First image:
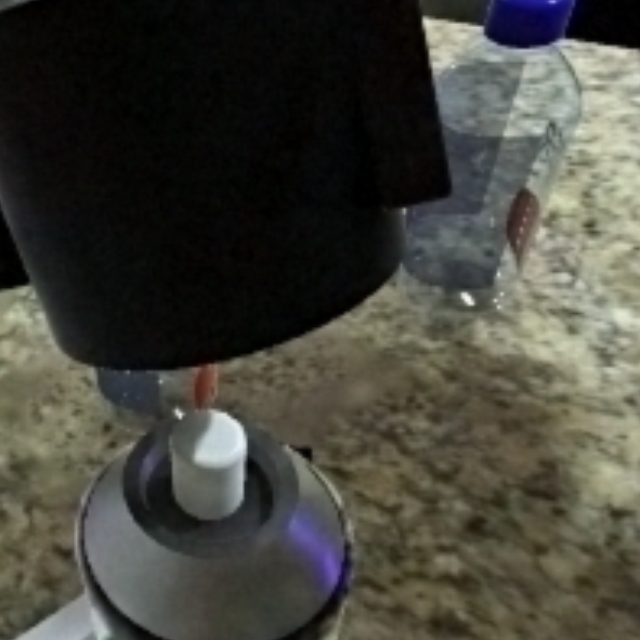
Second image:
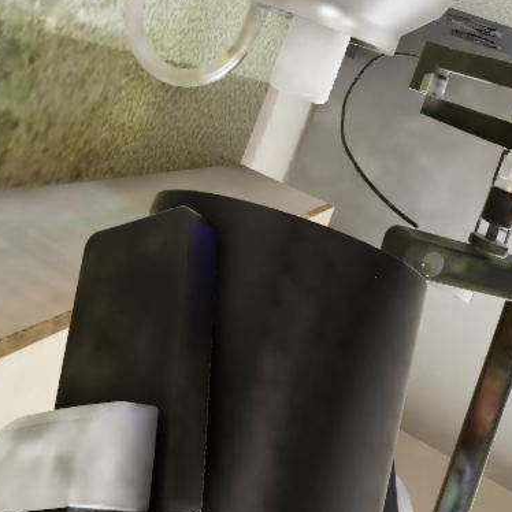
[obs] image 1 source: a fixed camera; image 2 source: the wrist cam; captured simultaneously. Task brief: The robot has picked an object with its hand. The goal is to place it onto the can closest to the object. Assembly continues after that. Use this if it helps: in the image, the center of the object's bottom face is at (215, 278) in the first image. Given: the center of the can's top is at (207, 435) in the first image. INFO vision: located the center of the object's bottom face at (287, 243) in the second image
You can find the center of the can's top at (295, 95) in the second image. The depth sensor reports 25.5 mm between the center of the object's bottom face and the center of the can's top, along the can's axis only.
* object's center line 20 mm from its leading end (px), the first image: (177, 152)
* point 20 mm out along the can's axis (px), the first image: (206, 356)
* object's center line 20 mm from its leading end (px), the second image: (251, 360)
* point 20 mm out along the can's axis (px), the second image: (259, 191)
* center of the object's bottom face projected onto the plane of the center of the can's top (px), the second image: (336, 112)
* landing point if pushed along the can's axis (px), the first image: (215, 384)
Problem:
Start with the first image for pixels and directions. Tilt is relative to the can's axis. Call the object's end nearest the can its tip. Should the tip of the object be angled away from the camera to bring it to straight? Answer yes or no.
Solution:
yes
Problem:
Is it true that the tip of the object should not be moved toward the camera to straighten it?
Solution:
Yes
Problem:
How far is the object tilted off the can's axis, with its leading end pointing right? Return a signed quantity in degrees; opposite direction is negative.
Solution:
15
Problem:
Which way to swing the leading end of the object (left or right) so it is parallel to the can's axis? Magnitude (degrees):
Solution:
15 degrees left
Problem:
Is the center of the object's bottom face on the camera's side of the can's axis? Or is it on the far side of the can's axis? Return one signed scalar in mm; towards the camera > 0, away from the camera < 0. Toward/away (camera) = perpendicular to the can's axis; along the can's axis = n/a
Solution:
-10.6
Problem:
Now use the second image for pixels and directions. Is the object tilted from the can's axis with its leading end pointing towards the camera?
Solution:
no
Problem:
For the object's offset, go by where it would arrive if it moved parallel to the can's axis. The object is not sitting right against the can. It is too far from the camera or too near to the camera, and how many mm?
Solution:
Too near to the camera, by 6.6 mm.
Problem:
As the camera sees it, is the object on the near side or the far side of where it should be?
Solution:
the near side
